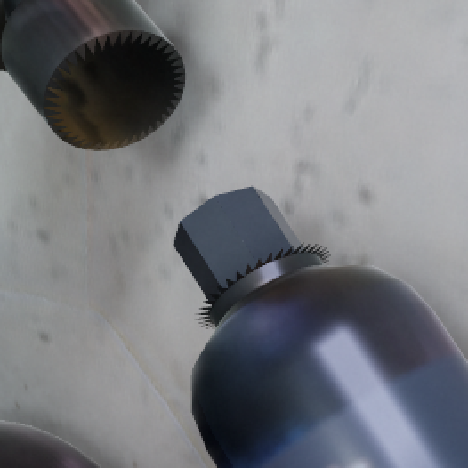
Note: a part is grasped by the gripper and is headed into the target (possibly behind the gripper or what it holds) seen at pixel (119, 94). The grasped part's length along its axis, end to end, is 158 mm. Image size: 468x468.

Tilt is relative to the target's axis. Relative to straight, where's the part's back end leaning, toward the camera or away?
It's leaning away from the camera.
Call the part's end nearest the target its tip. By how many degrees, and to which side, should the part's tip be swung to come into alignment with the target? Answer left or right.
6.2 degrees, left
